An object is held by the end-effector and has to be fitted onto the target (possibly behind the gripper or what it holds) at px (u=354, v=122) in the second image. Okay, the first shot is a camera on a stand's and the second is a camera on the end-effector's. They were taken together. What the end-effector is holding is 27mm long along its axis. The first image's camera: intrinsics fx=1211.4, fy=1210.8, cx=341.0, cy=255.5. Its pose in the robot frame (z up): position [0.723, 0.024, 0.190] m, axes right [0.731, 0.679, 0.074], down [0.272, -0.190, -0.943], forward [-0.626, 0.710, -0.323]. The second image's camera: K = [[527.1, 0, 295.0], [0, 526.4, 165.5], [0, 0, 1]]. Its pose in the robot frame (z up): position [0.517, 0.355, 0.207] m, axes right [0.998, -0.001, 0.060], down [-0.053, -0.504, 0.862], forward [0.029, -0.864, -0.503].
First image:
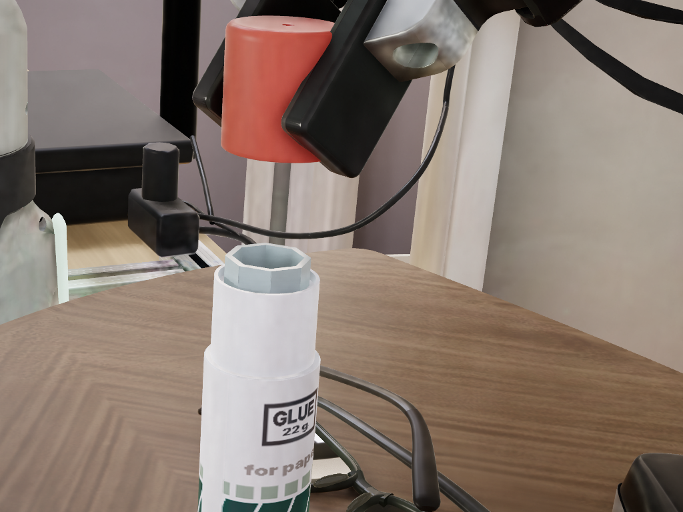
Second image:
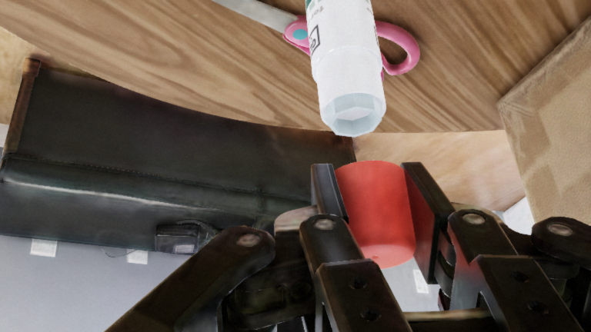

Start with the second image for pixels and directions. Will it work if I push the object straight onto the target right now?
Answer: Yes. It's lined up and straight, so guide it straight on.
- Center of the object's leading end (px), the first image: (282, 147)
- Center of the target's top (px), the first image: (268, 256)
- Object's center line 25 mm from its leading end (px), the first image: (288, 31)
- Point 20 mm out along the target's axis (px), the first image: (273, 168)
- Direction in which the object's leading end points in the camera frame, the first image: [-0.06, 0.95, 0.32]
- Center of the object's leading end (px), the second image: (365, 180)
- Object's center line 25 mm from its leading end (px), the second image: (374, 253)
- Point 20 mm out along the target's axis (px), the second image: (361, 171)
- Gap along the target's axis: 24.4 mm
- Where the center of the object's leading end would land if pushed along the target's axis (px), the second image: (356, 119)
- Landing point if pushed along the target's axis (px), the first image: (275, 255)
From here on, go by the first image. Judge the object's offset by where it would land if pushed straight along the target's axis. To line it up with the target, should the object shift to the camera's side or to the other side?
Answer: the camera's side
